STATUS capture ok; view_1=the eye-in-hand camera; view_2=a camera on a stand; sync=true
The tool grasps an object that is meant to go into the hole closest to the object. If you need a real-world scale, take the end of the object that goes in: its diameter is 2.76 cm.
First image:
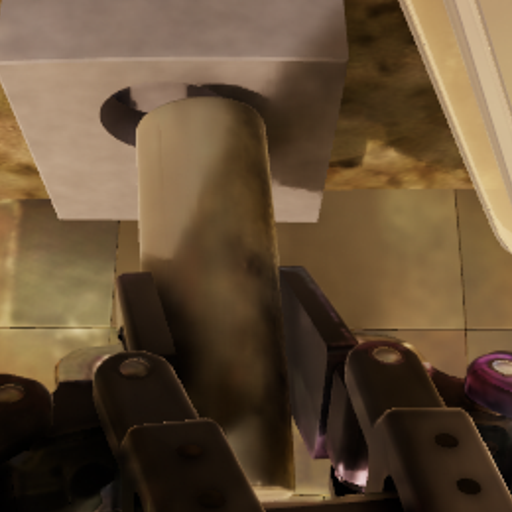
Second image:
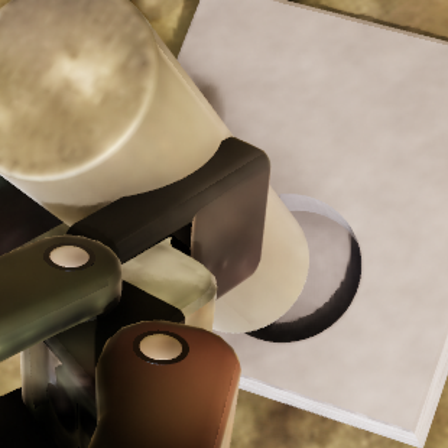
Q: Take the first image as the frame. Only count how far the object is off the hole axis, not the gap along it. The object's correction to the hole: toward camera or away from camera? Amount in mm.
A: Away from camera, 3.5 mm.

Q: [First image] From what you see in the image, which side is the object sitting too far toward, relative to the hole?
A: The right

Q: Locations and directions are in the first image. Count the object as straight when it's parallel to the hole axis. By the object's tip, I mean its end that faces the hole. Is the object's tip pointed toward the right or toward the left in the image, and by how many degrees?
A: Toward the left, 4.8°

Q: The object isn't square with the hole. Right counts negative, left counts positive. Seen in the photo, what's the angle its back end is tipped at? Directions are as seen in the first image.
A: -4.8°

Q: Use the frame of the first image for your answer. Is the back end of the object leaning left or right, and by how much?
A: Right, 4.8°
